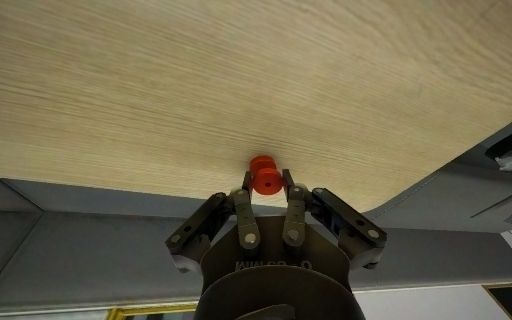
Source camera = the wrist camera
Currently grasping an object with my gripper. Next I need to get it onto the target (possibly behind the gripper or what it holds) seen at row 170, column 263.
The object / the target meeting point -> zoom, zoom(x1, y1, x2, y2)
zoom(220, 130, 320, 230)
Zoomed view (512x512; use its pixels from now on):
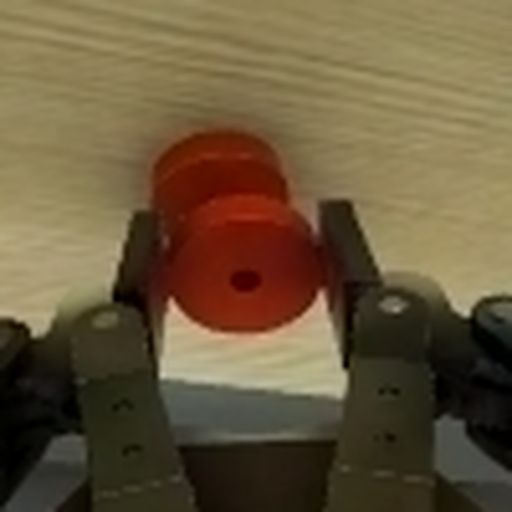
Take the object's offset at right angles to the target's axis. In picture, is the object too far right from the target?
Yes
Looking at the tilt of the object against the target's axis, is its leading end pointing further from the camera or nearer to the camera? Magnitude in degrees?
Further, 11°
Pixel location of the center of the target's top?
(221, 206)
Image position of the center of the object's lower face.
(242, 253)
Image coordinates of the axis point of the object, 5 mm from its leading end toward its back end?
(244, 267)
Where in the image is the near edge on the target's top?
(213, 156)
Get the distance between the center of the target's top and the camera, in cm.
20.7 cm
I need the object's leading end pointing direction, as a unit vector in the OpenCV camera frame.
[0.00, -0.54, 0.84]
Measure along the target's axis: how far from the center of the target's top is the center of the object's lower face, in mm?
15.8 mm
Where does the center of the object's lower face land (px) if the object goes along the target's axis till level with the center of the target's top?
(235, 205)
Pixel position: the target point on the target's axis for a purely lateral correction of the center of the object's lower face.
(228, 255)
